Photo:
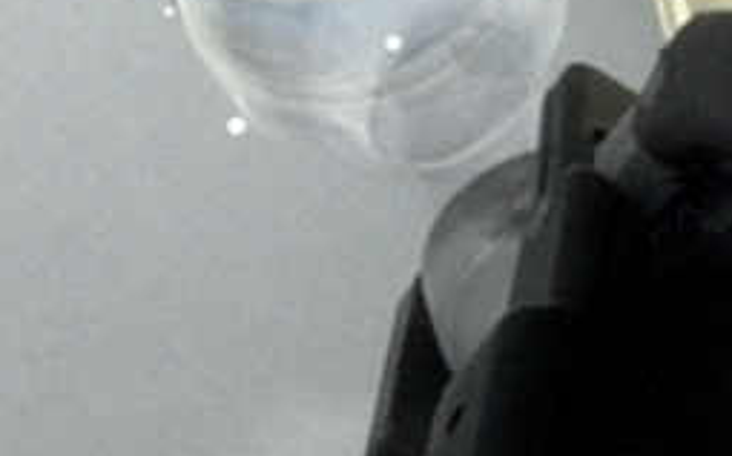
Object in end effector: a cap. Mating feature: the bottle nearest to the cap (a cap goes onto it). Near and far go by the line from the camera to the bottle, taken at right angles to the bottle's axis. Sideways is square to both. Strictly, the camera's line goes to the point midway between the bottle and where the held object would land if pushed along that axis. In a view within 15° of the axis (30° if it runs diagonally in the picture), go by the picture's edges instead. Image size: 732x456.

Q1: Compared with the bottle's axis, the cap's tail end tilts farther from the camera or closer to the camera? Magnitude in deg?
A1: closer, 3°
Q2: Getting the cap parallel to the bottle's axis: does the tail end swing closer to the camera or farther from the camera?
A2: farther
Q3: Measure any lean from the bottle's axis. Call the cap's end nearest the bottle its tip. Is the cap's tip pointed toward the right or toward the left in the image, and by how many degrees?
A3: Toward the right, 6°
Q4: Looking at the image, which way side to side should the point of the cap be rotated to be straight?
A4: Left
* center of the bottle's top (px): (478, 143)
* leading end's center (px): (541, 246)
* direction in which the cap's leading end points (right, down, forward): [-0.23, -0.41, 0.88]
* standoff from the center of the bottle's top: 22.2 mm
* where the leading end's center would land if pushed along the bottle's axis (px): (479, 142)
